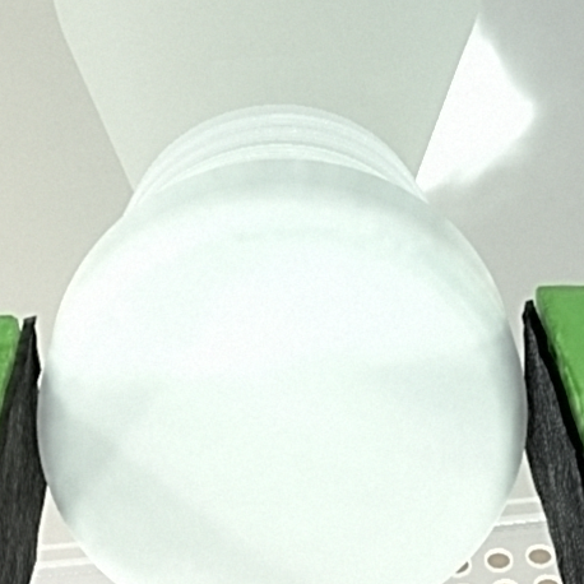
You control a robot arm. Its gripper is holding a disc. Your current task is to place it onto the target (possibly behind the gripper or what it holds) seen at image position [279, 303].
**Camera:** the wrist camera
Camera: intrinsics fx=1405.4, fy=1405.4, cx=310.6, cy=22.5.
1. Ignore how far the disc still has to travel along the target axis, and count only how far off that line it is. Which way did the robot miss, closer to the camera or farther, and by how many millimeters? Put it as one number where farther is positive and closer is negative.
-6.7 mm
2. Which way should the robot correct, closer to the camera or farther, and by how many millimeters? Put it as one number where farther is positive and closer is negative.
+6.7 mm
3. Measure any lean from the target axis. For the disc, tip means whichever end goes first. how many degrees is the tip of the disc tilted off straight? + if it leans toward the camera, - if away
-4°
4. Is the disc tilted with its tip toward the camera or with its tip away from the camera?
It's tilted 4° with its tip away from the camera.
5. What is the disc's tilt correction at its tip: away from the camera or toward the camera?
The tip needs 4° toward the camera.
